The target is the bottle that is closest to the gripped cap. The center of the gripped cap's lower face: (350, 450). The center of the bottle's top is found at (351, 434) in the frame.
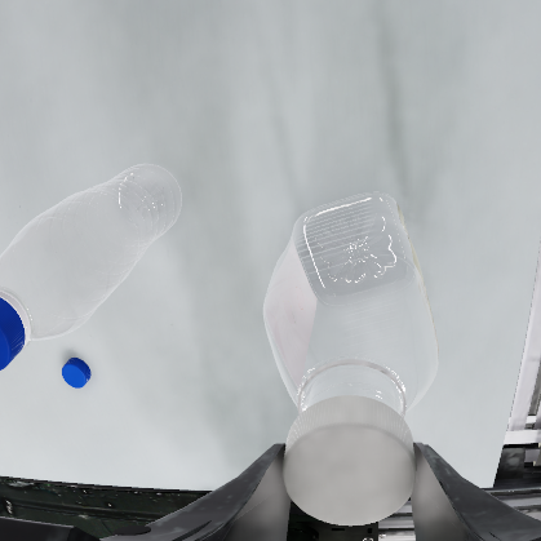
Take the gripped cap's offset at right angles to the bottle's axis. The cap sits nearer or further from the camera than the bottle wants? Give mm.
Nearer, 5 mm.
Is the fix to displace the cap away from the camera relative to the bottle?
Yes
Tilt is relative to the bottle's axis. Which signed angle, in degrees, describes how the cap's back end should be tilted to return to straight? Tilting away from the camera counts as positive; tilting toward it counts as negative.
+7°
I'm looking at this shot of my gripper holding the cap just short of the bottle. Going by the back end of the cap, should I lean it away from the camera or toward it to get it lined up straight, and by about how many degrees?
Away from the camera, 7°
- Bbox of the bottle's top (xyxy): [300, 394, 401, 470]
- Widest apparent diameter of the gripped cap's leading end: 127 px
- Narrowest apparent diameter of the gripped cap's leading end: 102 px
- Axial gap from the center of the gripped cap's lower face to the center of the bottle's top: 1.3 cm
